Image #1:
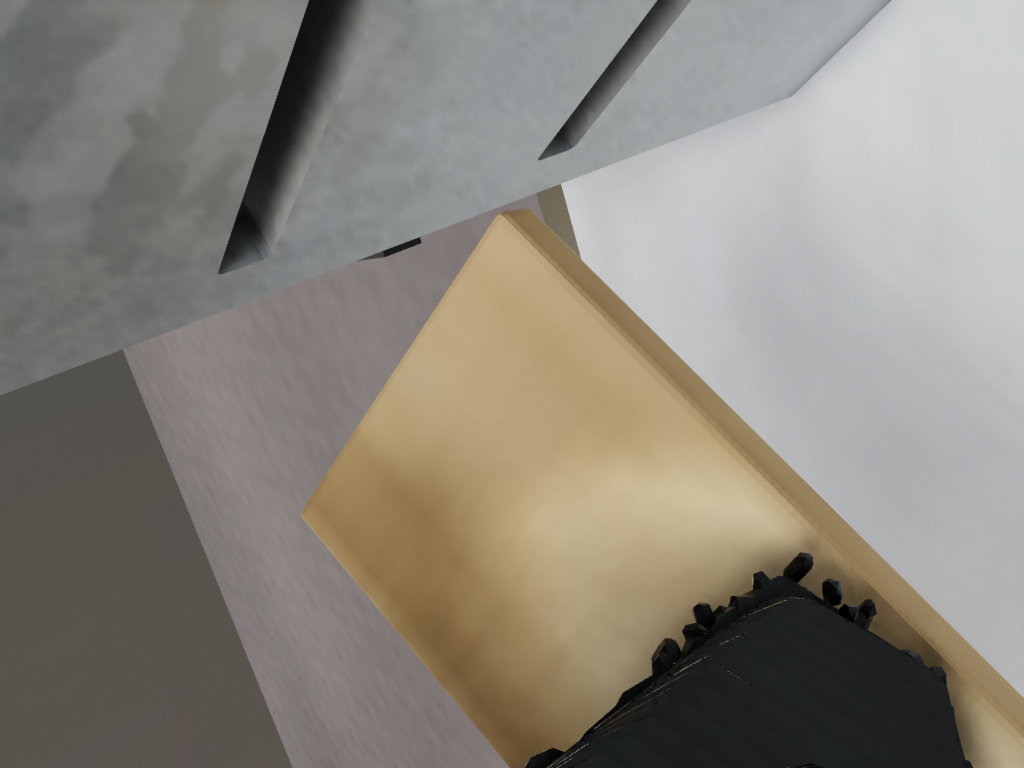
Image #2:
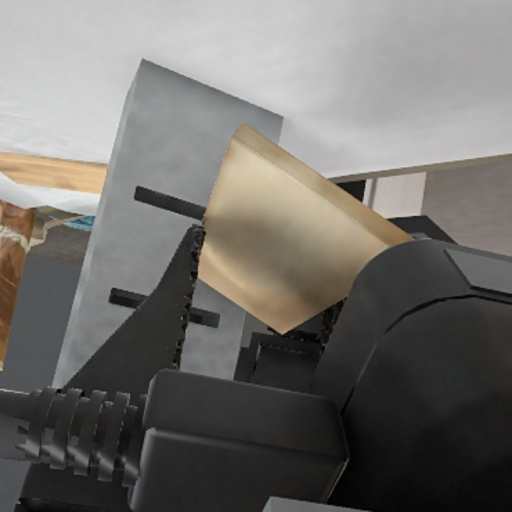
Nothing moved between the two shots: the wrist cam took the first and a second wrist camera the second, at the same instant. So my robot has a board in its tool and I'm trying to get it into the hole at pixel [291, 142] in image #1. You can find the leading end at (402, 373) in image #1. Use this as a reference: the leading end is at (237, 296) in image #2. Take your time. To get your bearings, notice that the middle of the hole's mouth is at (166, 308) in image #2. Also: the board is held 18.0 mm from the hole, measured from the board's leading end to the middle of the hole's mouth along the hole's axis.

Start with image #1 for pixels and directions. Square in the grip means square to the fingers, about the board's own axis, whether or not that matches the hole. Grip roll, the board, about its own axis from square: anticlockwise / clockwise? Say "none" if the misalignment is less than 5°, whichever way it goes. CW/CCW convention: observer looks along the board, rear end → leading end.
clockwise
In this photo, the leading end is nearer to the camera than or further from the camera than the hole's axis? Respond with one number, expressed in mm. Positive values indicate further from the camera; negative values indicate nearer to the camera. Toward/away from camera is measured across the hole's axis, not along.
24.6
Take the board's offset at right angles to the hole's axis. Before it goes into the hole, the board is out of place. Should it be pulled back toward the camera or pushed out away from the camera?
Pulled back
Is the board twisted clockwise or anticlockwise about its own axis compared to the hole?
clockwise
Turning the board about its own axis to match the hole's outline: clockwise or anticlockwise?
anticlockwise
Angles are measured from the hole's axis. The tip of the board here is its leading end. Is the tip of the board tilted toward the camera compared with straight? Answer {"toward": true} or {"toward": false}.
{"toward": false}
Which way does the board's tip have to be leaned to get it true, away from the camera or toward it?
Toward
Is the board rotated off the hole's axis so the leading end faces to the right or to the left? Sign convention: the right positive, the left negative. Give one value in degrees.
-11.7
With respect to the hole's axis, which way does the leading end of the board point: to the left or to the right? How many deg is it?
left, 11.7°
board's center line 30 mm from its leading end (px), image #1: (591, 581)
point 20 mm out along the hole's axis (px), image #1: (403, 336)
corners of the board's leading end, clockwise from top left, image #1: (497, 209), (529, 203), (329, 499), (296, 514)
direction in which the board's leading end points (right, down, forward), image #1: [-0.66, -0.70, 0.26]
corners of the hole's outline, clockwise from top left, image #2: (111, 286), (220, 314), (217, 328), (107, 302)
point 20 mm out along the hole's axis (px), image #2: (180, 305)
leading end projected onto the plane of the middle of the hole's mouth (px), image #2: (221, 299)
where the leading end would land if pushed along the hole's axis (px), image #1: (322, 234)
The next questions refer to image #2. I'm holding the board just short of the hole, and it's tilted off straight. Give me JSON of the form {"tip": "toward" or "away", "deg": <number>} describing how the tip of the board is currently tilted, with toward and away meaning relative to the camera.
{"tip": "away", "deg": 9.3}
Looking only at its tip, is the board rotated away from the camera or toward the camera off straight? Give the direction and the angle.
Away from the camera, 9.3°
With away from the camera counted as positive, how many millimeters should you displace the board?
-24.6 mm
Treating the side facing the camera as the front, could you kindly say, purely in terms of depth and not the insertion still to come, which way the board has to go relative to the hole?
Toward the front
